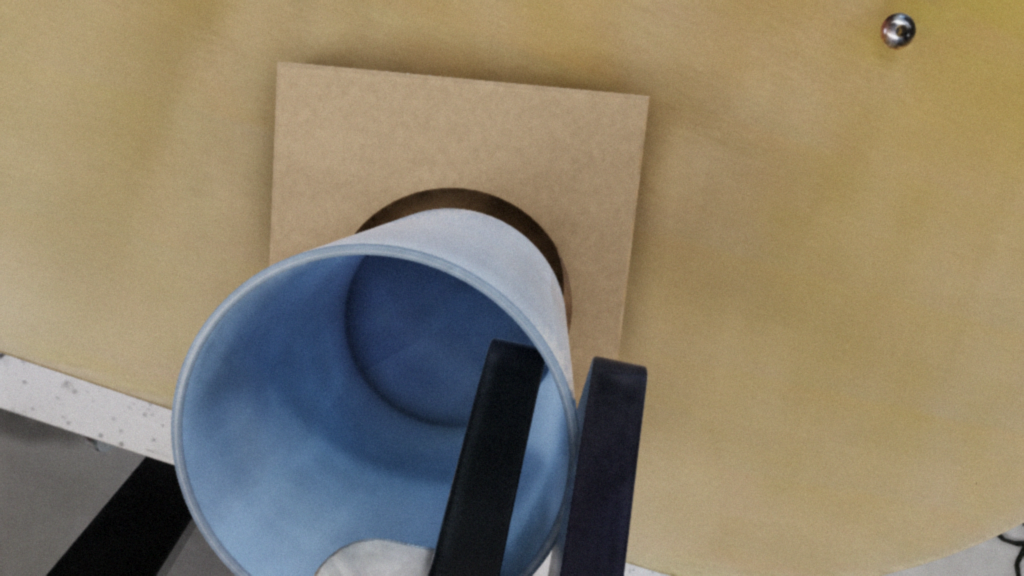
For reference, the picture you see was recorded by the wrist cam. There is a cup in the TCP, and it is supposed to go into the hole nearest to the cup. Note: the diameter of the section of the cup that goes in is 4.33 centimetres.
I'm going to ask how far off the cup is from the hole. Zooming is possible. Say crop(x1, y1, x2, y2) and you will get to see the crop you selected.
crop(210, 50, 610, 450)
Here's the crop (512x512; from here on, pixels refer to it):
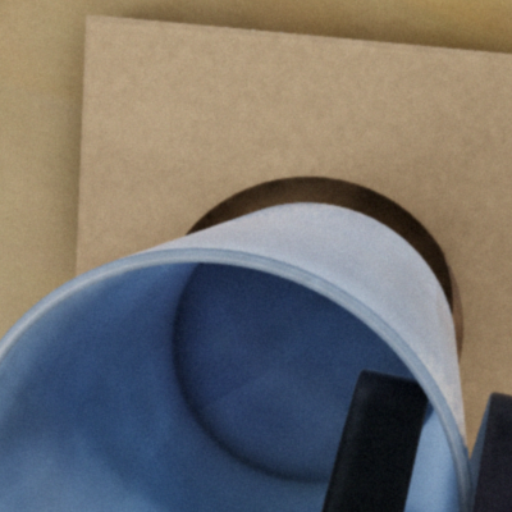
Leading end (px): (310,346)
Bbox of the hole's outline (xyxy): [153, 177, 462, 476]
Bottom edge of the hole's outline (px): (311,477)
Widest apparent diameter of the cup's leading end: 291 px
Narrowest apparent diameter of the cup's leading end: 278 px
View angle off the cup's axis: 16°

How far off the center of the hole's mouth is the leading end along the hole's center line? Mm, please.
Unclear when looking along the axis: probably 0 to 15 mm. A look from the side would settle it.
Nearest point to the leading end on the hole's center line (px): (308,345)
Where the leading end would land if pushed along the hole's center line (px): (311,331)

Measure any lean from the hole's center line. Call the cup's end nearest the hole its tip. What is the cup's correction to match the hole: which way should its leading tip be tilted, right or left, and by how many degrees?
Left, 8 degrees

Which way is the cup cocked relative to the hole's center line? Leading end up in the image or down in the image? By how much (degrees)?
Down, 1°
